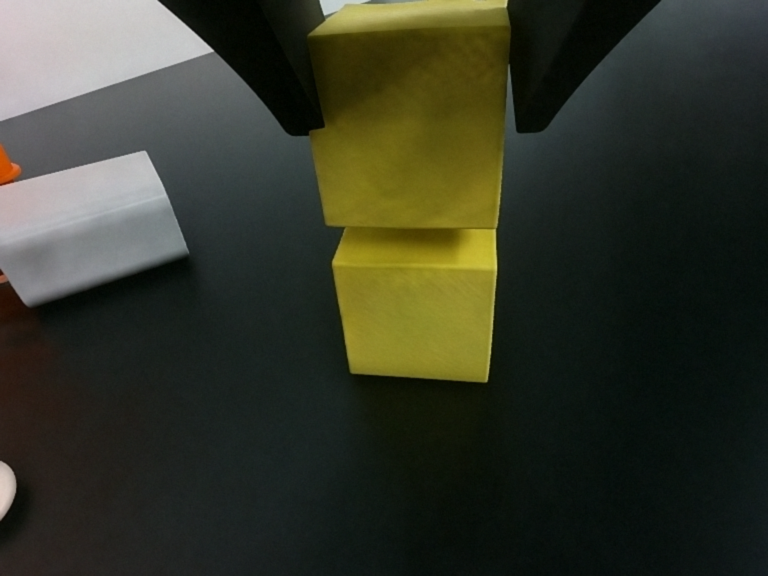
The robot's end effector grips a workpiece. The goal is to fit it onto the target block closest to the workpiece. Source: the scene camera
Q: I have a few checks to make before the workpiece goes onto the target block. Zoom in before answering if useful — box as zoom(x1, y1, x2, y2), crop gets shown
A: zoom(220, 0, 640, 420)
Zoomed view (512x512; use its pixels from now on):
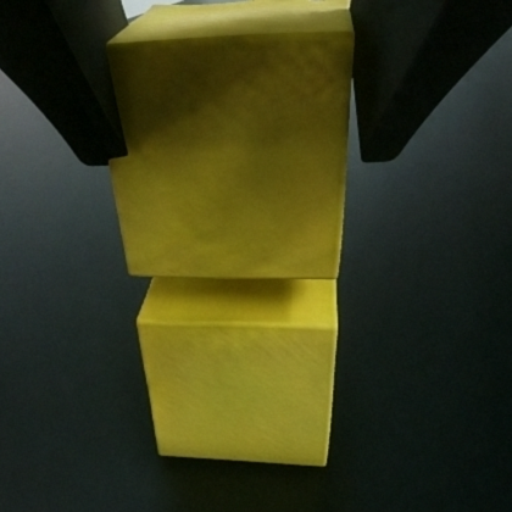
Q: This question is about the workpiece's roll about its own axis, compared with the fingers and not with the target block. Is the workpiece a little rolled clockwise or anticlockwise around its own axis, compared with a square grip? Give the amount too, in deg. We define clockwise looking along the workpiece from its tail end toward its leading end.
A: 7° clockwise
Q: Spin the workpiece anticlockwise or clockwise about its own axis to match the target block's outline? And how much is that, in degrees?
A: 0°
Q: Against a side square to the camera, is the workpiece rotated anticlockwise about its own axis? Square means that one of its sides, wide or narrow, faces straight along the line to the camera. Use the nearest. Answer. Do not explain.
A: No
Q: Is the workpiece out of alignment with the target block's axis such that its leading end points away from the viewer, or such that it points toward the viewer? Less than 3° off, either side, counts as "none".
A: none
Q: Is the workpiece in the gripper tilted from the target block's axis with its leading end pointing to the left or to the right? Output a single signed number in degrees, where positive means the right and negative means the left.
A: 0
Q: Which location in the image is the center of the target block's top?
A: (242, 270)
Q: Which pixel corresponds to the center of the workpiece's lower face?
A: (241, 231)
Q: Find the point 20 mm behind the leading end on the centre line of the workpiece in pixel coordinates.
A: (237, 117)
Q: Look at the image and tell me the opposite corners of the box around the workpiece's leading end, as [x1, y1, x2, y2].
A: [126, 192, 340, 282]
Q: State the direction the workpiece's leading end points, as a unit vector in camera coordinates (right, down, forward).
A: [0.07, 0.80, 0.60]
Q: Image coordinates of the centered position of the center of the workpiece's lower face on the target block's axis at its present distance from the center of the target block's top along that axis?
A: (241, 230)
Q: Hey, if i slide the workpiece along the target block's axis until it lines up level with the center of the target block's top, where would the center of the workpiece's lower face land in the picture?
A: (243, 271)
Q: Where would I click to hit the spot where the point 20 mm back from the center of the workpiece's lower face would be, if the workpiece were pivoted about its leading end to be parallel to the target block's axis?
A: (237, 117)
